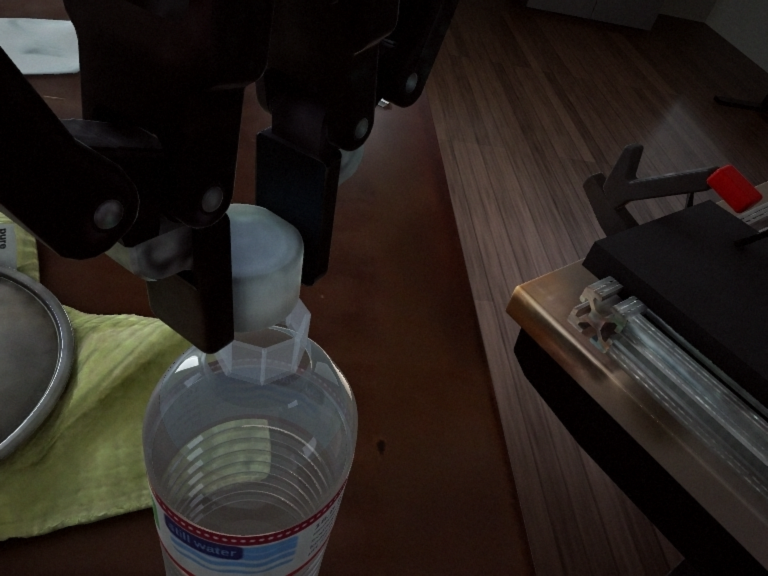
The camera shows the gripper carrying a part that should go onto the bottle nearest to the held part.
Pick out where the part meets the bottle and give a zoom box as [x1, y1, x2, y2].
[110, 180, 340, 410]
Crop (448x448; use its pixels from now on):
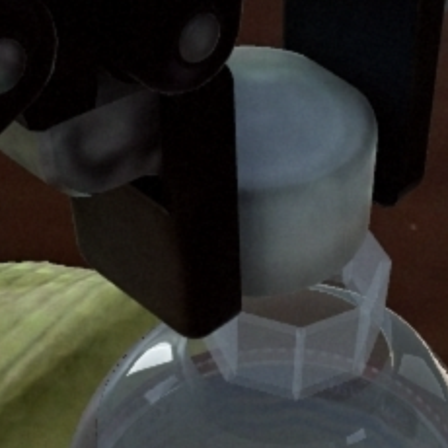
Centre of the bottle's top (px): (295, 263)
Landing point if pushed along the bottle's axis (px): (253, 227)
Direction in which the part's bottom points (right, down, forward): [-0.19, 0.72, 0.67]

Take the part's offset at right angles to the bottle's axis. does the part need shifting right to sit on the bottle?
yes

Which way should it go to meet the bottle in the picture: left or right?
Right
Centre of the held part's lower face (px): (253, 212)

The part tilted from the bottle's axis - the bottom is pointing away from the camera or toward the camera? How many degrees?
0°

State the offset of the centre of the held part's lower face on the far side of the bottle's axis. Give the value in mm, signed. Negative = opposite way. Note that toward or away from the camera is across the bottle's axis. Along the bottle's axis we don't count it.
+6.2

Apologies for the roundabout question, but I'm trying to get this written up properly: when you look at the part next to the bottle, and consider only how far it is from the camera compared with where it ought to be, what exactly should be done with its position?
Move it closer to the camera

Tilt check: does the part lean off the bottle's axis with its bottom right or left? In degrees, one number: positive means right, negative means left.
0
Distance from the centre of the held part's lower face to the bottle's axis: 8.4 mm
